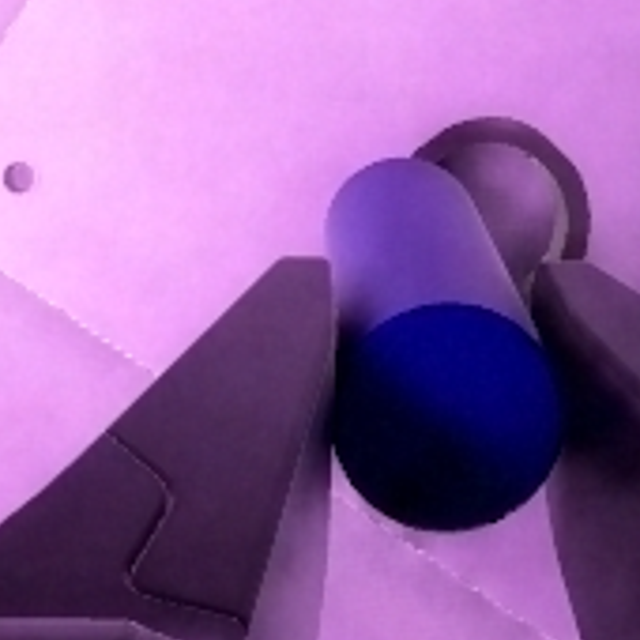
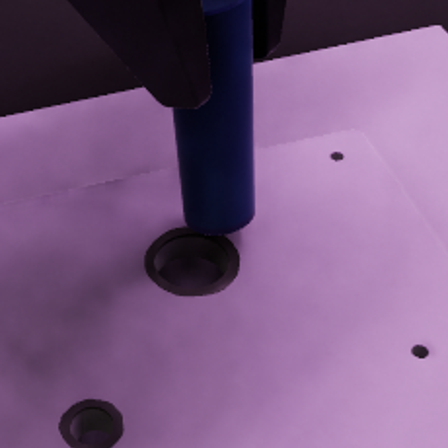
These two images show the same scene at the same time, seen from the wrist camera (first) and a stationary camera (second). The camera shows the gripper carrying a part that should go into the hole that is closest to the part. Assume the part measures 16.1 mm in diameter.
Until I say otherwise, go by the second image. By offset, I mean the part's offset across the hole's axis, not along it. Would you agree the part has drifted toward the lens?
No
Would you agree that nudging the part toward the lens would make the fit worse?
No
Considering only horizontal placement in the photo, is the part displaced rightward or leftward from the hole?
It's displaced rightward.
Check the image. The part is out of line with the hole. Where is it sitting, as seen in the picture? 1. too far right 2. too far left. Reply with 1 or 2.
1
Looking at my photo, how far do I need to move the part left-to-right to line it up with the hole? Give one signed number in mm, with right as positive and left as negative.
-6 mm
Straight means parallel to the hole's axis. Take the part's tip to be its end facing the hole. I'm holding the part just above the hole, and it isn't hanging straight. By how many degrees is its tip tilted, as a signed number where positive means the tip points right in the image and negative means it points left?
7°
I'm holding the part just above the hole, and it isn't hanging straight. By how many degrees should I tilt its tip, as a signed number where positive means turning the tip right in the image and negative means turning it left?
-7°
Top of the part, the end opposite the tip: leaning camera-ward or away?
Away
